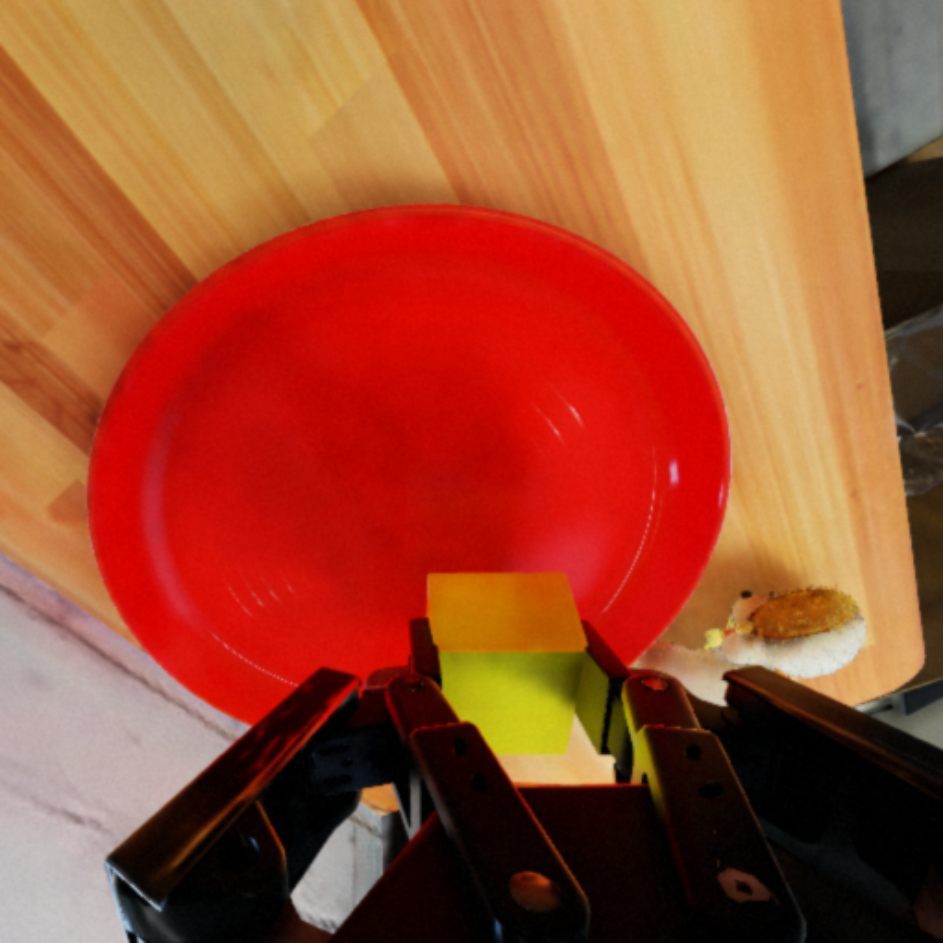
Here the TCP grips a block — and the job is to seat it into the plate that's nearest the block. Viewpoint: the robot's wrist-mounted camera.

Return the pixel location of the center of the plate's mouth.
(408,574)

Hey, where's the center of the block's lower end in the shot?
(490,626)

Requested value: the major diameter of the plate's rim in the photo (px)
631

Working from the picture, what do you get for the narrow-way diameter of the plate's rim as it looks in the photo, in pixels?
525

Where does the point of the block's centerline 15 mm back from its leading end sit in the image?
(499,657)

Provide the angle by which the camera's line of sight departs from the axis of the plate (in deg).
37.7

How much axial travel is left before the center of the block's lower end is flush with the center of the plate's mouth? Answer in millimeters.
7 mm

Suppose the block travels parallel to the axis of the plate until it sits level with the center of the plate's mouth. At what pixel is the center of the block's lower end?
(486,612)

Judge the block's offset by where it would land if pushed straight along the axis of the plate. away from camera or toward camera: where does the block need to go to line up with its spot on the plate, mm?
toward camera, 22 mm

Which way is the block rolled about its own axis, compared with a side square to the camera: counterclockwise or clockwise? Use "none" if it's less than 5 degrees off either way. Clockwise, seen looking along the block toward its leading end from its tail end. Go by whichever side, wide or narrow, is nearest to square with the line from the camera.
clockwise

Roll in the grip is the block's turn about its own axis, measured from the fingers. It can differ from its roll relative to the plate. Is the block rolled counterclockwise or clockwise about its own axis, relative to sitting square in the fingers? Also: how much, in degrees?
2.3 degrees clockwise

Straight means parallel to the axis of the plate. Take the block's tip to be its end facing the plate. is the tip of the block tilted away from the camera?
yes

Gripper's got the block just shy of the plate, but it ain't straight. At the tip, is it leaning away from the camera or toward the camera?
Away

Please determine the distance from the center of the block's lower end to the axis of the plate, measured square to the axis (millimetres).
30
